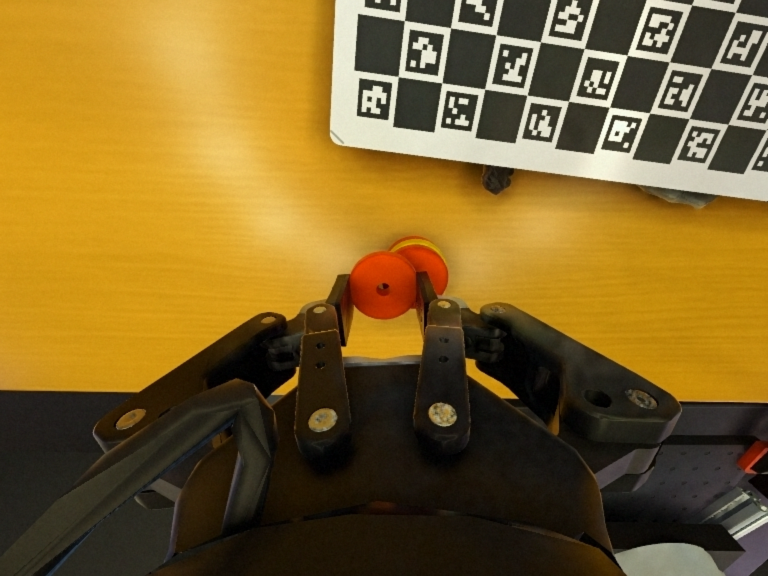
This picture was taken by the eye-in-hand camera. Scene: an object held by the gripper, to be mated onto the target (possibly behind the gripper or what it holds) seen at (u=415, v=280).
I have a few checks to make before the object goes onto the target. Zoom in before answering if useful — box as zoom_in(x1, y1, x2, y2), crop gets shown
zoom_in(260, 200, 480, 420)
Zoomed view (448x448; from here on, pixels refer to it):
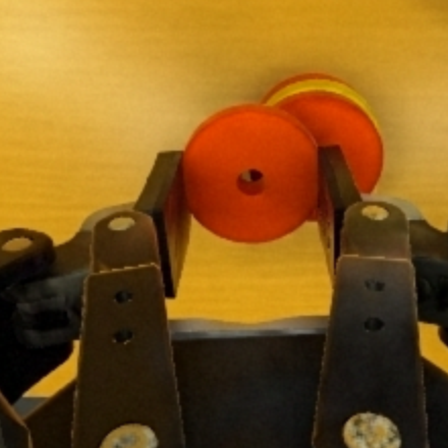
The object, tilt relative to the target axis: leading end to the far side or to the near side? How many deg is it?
Far side, 1 degree
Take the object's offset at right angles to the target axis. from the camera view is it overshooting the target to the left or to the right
to the left
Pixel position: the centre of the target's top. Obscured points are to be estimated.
x=316, y=164
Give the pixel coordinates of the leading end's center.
x=251, y=168
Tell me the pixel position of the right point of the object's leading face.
x=320, y=159
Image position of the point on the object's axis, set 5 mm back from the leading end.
x=251, y=176
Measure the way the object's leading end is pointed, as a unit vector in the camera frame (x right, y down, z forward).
[0.00, -0.42, 0.91]
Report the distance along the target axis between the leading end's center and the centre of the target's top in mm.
2.7 mm
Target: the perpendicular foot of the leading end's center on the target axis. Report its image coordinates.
x=317, y=168
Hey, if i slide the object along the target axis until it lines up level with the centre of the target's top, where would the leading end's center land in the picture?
x=251, y=164
